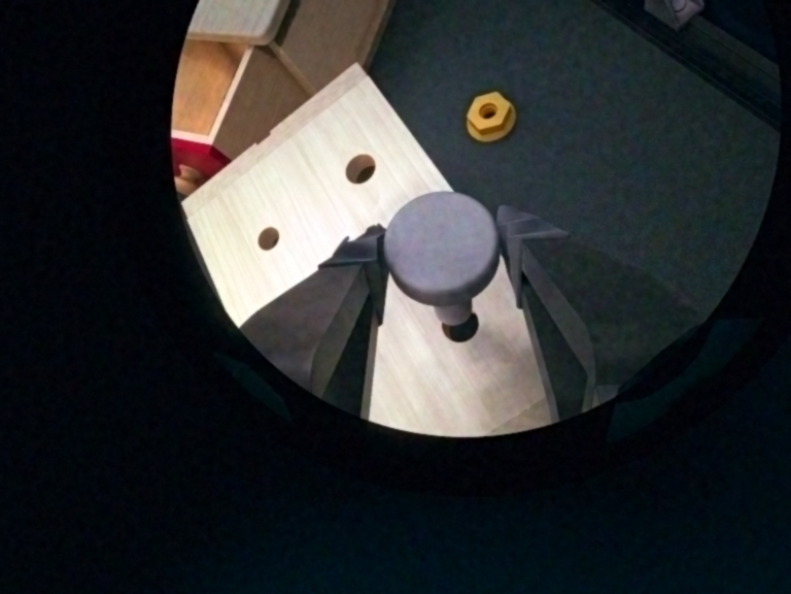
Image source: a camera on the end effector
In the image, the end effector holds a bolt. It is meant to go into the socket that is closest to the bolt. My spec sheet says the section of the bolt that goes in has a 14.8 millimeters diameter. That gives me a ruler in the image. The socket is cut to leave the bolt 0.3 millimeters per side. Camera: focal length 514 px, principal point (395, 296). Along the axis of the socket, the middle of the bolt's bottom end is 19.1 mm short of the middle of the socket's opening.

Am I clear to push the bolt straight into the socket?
Not yet. Swing the bolt's rear end 11 deg left and 7 deg down in the image, pivoting on its leading end. Shift the bolt 0.2 cm left and 0.2 cm down in the image. Then push it straight in.

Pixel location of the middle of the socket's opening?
(460, 323)

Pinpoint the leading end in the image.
(453, 308)

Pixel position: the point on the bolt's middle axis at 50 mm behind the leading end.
(441, 247)

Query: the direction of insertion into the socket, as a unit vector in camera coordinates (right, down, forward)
[0.35, 0.25, 0.90]

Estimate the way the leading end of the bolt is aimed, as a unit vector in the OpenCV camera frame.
[0.17, 0.38, 0.91]

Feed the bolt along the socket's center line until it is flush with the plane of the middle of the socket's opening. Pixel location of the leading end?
(464, 318)

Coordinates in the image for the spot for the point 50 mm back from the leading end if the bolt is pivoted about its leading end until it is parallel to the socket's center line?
(410, 268)
